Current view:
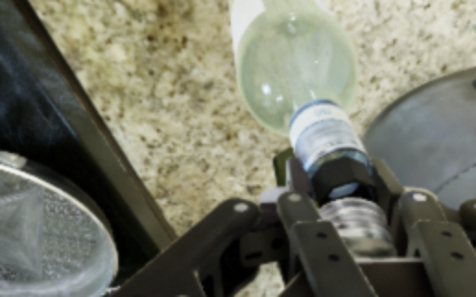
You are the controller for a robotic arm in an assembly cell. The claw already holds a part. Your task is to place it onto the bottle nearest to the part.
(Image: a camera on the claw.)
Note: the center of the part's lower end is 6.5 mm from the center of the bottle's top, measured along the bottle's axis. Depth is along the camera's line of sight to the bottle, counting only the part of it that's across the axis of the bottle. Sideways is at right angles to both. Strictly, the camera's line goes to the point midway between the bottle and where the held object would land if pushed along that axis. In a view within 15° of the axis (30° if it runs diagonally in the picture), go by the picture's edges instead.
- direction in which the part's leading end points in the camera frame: [-0.01, -0.66, 0.75]
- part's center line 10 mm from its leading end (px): [350, 245]
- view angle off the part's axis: 48°
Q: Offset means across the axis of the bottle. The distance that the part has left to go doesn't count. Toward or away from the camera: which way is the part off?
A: Away from the camera
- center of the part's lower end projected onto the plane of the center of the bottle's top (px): [341, 213]
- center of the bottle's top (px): [348, 203]
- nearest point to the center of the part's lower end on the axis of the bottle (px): [353, 215]
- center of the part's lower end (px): [346, 225]
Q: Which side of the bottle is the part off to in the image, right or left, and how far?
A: Left, 4 mm
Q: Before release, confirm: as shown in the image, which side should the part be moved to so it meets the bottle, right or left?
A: Right
